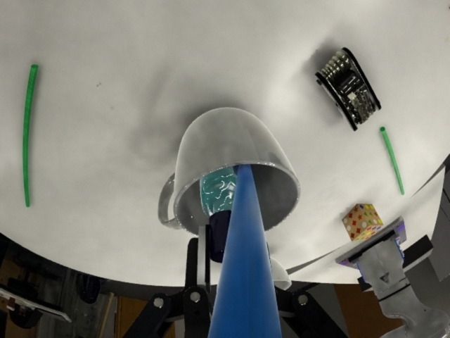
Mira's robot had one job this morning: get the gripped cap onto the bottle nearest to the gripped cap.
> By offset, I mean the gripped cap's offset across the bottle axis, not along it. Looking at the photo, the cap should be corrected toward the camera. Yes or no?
No

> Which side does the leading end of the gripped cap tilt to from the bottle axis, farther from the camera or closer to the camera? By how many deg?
4° closer

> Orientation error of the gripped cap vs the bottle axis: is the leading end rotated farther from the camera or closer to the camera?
Closer

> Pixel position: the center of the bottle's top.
(223, 205)

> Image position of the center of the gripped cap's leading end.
(225, 219)

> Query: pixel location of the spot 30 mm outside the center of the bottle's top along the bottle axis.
(229, 244)

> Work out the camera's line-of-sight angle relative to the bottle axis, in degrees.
53

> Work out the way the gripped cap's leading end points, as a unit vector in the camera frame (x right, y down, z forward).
[-0.08, -0.73, 0.68]

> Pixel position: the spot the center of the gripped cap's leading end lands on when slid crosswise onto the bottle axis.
(225, 220)

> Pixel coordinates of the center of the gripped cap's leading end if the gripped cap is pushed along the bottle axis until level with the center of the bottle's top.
(223, 203)

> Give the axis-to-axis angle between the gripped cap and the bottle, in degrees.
4
